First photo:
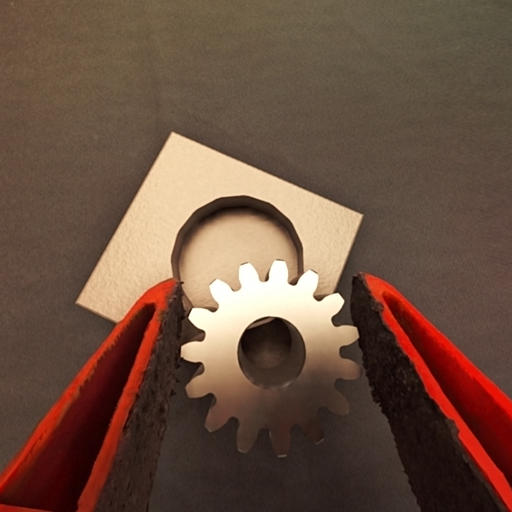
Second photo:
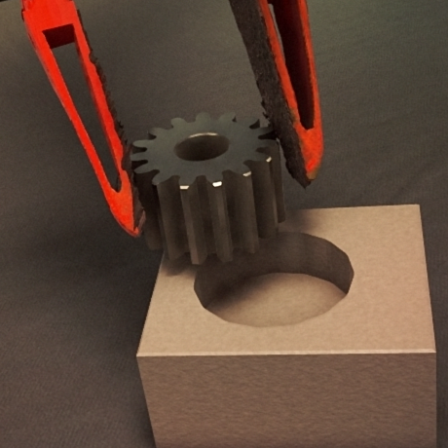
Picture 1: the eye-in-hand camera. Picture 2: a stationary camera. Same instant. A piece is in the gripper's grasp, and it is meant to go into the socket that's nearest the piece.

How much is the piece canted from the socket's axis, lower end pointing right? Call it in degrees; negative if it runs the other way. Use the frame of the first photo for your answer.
0
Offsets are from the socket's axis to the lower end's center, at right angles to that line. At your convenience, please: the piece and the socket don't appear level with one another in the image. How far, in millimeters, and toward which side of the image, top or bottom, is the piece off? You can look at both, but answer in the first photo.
Toward the bottom, 24 mm
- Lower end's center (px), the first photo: (266, 340)
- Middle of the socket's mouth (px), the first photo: (237, 259)
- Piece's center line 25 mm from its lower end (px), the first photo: (271, 351)
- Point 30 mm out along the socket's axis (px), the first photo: (235, 247)
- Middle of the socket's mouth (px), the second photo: (272, 276)
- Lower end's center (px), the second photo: (212, 222)
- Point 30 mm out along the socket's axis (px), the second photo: (262, 183)
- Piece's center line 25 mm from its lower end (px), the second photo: (202, 147)
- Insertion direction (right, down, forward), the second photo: [0.15, 0.83, 0.53]
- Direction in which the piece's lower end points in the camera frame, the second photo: [0.15, 0.83, 0.53]
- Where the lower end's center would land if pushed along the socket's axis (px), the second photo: (215, 240)
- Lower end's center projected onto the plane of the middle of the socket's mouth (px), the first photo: (265, 338)
